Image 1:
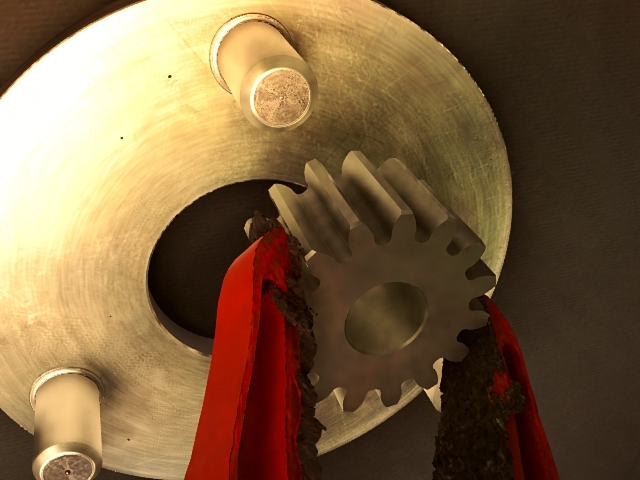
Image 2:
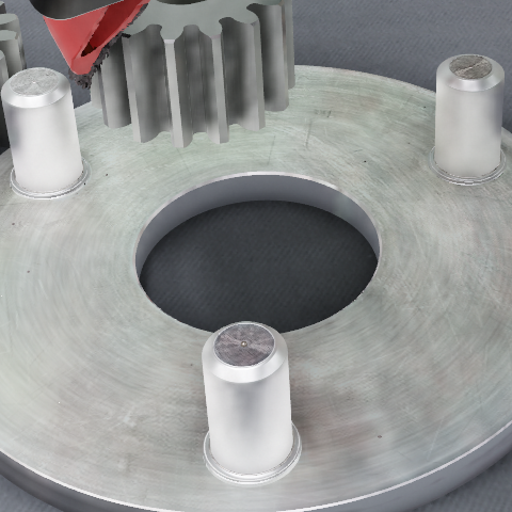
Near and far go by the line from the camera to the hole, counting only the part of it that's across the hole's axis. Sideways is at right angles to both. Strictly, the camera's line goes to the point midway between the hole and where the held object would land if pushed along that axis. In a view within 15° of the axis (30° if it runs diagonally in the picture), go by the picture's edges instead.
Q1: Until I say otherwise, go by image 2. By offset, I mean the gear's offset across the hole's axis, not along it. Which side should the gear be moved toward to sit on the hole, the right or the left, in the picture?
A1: right
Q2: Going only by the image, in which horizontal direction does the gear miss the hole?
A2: Leftward
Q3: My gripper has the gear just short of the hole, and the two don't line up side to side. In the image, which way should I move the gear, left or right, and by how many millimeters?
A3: Right, 10.6 mm
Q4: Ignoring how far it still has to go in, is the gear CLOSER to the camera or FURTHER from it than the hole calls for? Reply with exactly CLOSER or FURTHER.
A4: FURTHER
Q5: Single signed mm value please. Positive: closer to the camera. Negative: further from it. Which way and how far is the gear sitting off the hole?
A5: -22.4
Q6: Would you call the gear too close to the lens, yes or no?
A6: No
